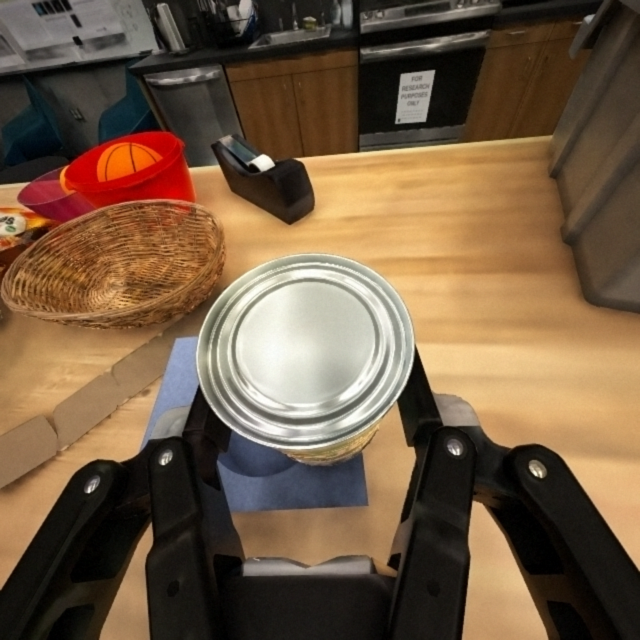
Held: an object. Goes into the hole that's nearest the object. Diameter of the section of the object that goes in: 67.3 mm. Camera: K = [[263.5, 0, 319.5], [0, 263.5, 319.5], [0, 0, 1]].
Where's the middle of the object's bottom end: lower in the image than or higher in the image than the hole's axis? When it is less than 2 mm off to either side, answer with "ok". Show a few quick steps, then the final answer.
Leading end at [321, 397], hole at [265, 404]
Gap along the axis ≈ 5.6 mm
Pushed straight in, it lands at [322, 400]
Its miss has a component of 2.1 px toward the top of the picture
Scale that way ≈ 1.73 px/mm
Offset = 2.1 / 1.73 = 1.2 mm
Answer: ok
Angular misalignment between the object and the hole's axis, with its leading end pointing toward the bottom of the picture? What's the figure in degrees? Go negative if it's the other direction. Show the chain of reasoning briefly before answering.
Leading end at [321, 397]
50 mm back along its center line: [312, 362]
If it were straight, that would be at [307, 355]
The difference has a component of 6.9 px toward the bottom of the picture
At about 2.28 px/mm, that's 6.9 / 2.28 = 3.0 mm
Its top leans asin(3.0 / 50) = 3° that way, so its leading end points toward the top of the picture
Answer: -3
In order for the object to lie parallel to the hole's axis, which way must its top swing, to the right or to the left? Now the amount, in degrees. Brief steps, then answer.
Leading end at [321, 397]
50 mm back along its center line: [312, 362]
If it were straight, that would be at [307, 355]
The difference has a component of 5.0 px to the right
At about 2.5 px/mm, that's 5.0 / 2.5 = 2.0 mm
Its top leans asin(2.0 / 50) = 2° that way, so its leading end points to the left
Answer: 2° left
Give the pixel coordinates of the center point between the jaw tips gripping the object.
[312, 336]
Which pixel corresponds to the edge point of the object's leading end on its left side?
[261, 398]
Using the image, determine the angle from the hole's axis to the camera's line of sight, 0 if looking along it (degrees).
25
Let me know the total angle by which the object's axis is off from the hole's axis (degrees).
4
